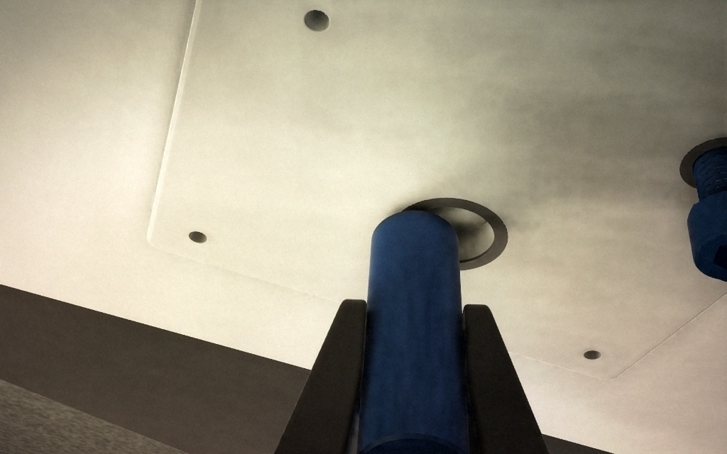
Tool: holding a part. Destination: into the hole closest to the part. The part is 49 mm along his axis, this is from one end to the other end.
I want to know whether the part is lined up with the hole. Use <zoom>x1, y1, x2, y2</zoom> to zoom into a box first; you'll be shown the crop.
<zoom>250, 44, 660, 454</zoom>
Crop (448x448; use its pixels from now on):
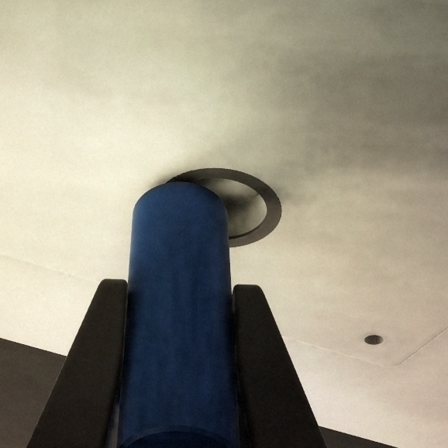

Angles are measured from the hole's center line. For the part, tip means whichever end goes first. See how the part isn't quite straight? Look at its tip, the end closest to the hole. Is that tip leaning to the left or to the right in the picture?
Left

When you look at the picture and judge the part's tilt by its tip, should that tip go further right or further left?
The tip should go further right.

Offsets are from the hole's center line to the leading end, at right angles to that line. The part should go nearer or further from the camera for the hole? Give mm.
Further, 0.6 mm.

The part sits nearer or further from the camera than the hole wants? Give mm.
Nearer, 0.6 mm.

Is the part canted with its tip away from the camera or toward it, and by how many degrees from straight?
Tip away from the camera, 10.0°
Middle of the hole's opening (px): (217, 210)
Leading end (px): (179, 216)
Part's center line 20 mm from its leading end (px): (179, 301)
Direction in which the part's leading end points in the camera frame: [0.05, -0.65, 0.76]
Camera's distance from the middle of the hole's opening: 15.5 cm
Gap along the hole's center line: 2.6 mm
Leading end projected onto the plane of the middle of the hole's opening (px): (181, 204)
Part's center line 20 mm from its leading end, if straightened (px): (169, 314)
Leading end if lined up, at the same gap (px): (216, 222)
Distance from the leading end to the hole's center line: 6.4 mm
